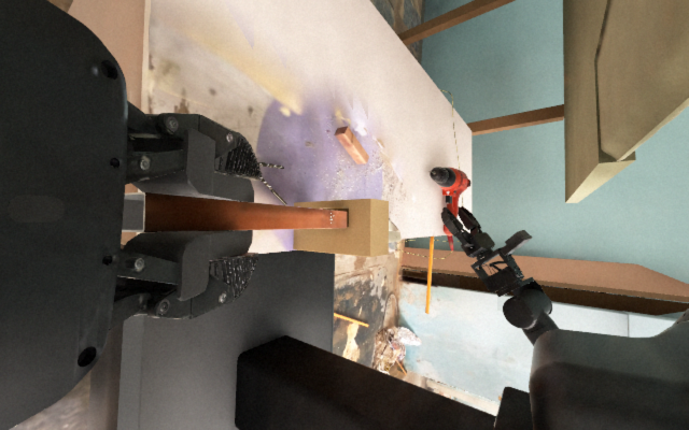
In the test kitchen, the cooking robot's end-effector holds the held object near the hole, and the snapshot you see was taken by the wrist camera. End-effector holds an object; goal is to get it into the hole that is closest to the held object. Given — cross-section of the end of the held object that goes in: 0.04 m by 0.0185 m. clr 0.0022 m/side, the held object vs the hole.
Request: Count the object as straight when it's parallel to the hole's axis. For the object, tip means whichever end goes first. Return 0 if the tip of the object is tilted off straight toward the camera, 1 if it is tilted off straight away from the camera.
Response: 1
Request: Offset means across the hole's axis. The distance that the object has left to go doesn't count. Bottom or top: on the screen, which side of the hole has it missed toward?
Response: bottom
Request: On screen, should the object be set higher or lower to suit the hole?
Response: higher
